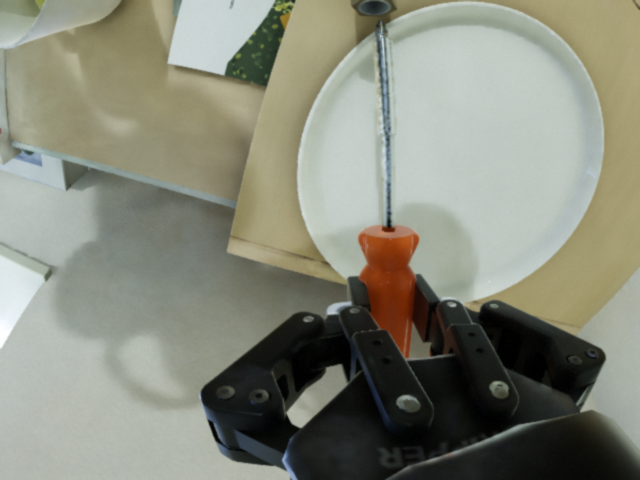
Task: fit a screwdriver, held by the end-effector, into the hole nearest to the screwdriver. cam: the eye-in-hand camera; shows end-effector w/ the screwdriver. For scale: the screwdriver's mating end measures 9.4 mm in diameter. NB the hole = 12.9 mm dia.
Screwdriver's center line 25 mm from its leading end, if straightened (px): (383, 65)

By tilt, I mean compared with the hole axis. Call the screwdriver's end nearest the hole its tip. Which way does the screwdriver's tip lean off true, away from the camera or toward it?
Toward

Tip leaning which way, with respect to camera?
Toward the camera.

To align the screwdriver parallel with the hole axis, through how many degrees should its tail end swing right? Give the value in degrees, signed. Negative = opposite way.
-0.4
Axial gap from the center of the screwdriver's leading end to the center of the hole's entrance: 5.6 mm
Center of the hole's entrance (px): (374, 7)
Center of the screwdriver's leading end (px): (380, 19)

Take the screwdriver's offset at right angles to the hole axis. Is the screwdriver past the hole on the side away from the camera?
Yes

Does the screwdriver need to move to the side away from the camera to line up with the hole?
No
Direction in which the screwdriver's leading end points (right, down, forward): [-0.05, -0.95, -0.30]
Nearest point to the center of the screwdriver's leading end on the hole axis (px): (375, 17)
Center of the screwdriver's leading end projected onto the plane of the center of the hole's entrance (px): (379, 10)
